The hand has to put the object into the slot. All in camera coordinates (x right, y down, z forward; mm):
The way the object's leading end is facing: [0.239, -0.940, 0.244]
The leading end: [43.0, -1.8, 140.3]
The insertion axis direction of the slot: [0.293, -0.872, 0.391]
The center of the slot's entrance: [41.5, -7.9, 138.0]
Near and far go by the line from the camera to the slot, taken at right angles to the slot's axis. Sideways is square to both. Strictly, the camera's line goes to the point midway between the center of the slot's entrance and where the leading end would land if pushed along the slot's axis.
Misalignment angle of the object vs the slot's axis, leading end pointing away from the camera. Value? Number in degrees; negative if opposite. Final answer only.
-9.7
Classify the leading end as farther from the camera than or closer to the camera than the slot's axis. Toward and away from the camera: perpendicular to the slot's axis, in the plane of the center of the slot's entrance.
Farther
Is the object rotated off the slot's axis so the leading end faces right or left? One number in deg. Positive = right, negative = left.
-1.3
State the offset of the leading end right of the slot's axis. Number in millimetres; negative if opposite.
+2.0
